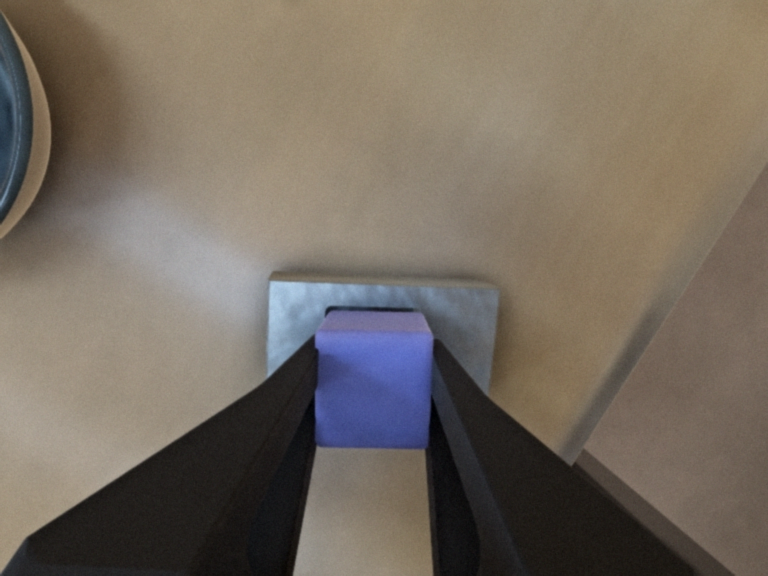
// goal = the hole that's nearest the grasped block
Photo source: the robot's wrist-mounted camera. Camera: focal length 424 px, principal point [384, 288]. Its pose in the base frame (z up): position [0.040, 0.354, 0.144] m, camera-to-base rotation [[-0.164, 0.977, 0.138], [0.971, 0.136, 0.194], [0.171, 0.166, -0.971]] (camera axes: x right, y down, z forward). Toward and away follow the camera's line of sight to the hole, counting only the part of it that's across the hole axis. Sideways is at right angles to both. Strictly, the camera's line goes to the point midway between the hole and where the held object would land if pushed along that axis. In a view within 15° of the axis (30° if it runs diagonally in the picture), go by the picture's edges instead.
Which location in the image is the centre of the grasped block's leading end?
[375, 359]
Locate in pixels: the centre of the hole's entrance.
[371, 357]
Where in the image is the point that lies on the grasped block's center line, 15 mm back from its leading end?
[374, 376]
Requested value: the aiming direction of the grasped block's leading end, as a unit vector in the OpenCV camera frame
[0.00, -0.14, 0.99]
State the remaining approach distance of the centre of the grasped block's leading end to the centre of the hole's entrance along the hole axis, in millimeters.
3.2 mm
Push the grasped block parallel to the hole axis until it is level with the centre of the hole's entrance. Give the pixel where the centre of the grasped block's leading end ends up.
[373, 356]
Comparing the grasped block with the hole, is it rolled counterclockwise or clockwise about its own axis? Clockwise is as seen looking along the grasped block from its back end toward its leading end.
Counterclockwise
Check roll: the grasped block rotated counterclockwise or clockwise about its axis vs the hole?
Counterclockwise
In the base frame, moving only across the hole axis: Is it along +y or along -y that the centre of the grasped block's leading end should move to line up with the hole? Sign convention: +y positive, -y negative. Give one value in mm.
-0.4
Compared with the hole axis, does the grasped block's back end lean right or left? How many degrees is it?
8° left
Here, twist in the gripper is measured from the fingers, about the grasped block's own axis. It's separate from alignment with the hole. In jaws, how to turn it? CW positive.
+2°
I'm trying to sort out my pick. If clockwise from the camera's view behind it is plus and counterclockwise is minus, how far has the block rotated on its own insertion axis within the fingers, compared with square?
-2°
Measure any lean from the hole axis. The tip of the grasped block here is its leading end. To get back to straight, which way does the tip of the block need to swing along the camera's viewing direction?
Toward the camera
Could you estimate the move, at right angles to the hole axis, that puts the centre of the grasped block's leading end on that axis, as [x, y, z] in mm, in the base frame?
[0.4, -0.4, 0.0]
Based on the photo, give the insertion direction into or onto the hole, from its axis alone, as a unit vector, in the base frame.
[0.00, 0.00, -1.00]
